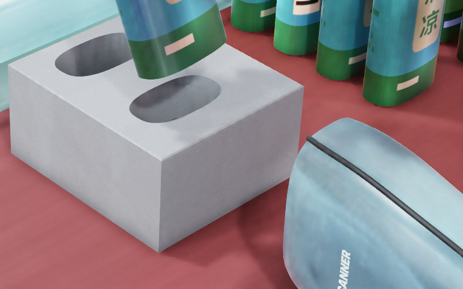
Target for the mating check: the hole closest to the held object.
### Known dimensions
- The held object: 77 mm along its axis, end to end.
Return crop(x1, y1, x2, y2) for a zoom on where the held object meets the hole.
crop(70, 0, 280, 210)
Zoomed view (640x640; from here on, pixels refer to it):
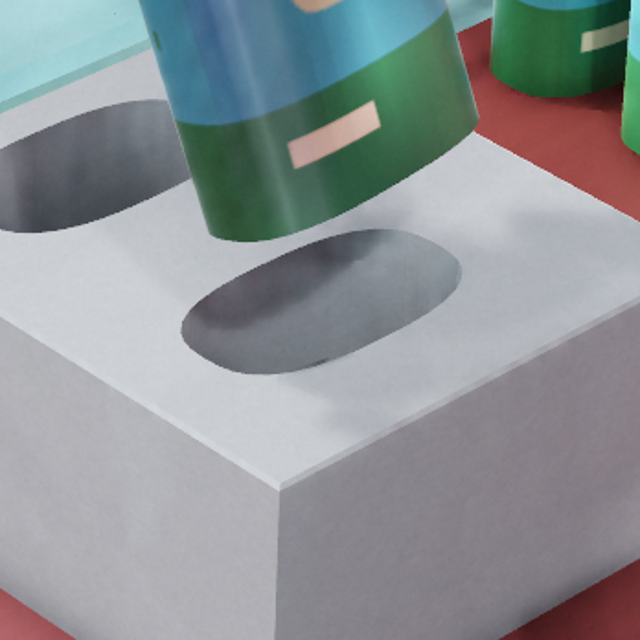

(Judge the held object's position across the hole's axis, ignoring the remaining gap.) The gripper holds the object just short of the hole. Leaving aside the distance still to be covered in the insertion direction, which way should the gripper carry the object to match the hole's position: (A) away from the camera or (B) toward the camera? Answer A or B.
A

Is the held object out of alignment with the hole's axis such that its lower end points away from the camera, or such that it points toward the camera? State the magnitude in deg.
toward, 10°

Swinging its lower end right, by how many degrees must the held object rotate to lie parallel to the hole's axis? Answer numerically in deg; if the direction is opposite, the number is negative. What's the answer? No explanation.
-17

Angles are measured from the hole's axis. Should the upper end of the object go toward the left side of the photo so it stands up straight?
No

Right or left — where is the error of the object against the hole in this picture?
Right

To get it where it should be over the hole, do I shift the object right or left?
left
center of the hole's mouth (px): [323, 300]
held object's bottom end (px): [344, 172]
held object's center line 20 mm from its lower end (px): [300, 21]
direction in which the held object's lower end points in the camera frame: [0.25, 0.88, 0.40]
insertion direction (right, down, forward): [-0.05, 0.82, 0.57]
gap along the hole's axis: 0.0197 m
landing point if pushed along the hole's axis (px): [338, 308]
